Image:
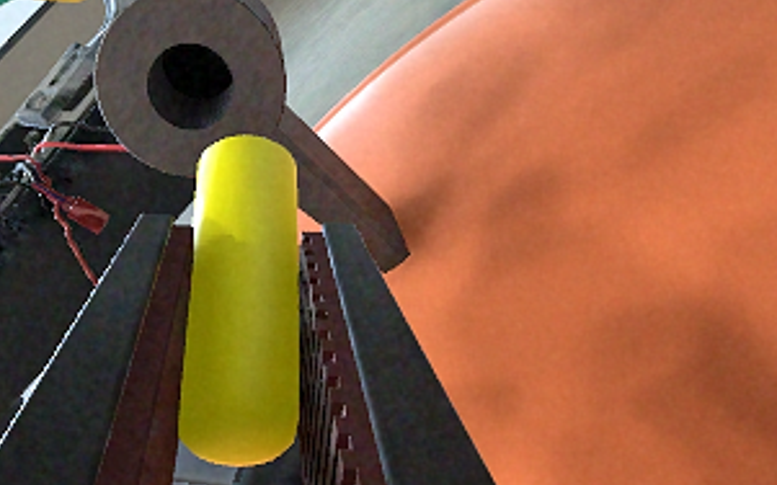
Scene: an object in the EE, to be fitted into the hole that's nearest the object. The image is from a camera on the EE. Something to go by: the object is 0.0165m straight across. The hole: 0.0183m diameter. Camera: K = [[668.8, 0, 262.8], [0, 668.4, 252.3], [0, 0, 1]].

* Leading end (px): [247, 170]
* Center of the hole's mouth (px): [190, 87]
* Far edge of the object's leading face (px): [237, 203]
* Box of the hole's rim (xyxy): [146, 42, 234, 130]
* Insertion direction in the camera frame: [-0.01, -0.47, 0.88]
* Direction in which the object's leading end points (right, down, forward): [0.01, -0.78, 0.62]
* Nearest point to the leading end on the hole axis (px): [171, 141]
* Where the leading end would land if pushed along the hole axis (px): [249, 111]

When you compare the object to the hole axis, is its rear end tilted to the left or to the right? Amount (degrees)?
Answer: 4 degrees right

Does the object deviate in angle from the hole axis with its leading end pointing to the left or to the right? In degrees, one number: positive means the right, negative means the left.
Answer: -4

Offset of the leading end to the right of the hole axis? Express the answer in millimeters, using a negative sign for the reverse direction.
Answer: 13.2

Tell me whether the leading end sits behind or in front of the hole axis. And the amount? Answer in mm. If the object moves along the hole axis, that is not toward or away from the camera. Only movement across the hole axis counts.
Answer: 2.4 mm behind

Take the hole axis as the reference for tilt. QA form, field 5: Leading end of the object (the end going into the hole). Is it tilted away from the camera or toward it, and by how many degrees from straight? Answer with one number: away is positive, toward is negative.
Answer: -23°
